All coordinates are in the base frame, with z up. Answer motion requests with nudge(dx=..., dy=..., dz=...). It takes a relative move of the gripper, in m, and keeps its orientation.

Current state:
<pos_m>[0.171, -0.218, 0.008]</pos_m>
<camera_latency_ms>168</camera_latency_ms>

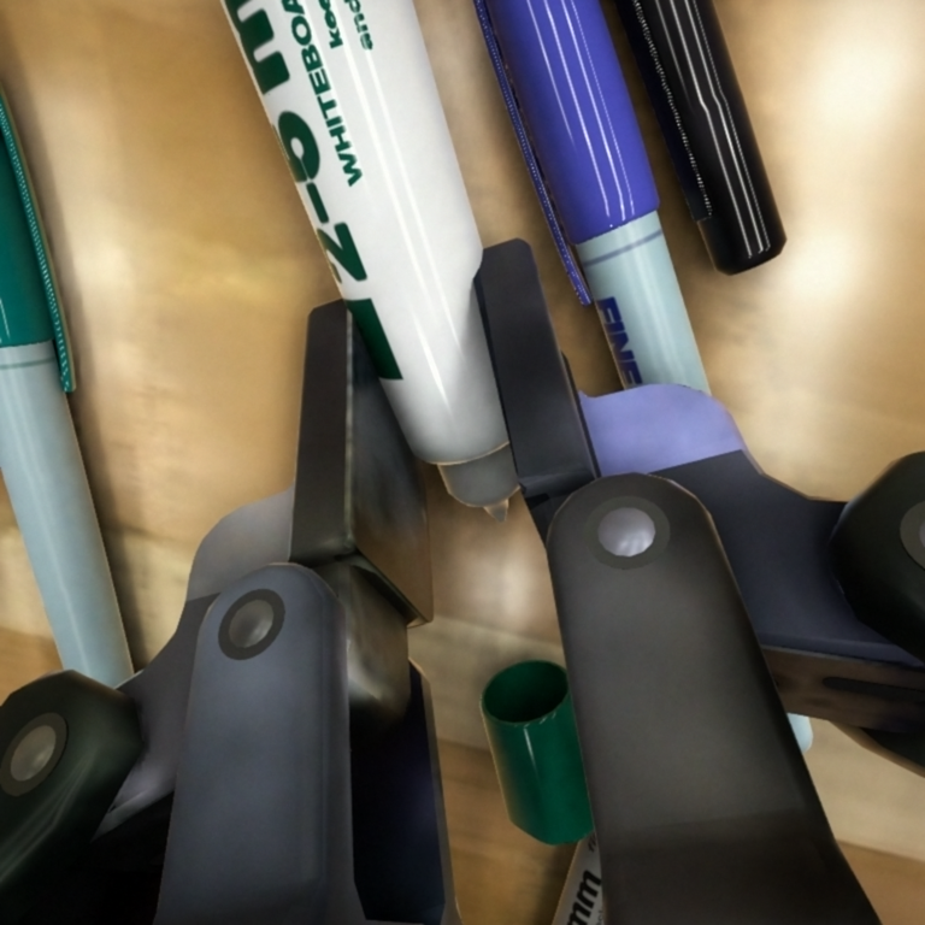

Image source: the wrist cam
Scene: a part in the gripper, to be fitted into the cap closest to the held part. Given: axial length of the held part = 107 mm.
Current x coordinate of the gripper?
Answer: 0.171
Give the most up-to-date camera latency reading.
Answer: 168 ms
